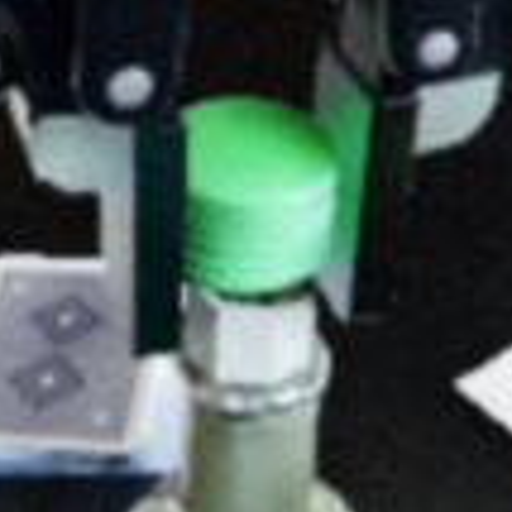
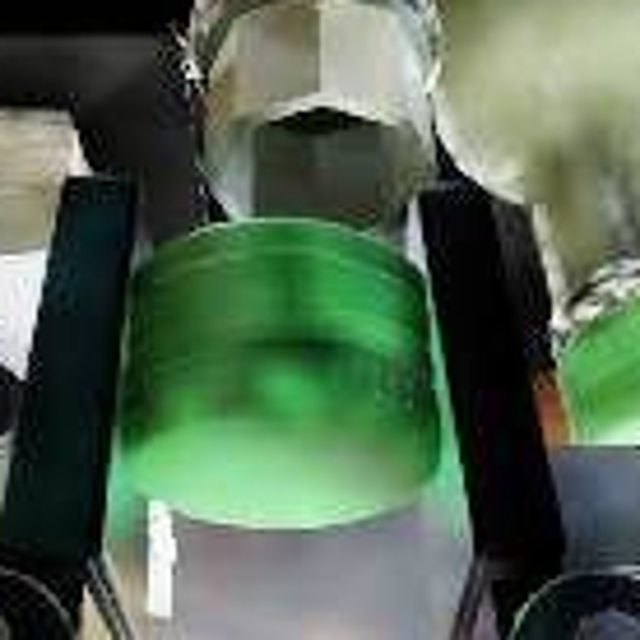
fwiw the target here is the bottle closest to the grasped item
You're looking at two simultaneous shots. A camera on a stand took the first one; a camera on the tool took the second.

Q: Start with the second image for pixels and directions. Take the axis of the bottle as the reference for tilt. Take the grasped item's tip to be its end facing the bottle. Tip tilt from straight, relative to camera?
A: 5.1° toward the camera.
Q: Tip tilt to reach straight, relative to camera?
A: 5.1° away from the camera.
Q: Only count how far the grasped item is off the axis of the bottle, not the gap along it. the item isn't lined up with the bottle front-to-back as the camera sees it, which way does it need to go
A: forward, toward the camera
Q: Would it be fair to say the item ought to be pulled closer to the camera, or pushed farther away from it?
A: pulled
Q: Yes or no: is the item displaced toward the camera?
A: No
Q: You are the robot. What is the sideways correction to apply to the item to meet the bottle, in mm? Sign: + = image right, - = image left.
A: +4.0 mm
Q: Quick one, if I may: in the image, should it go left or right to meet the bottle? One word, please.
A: right
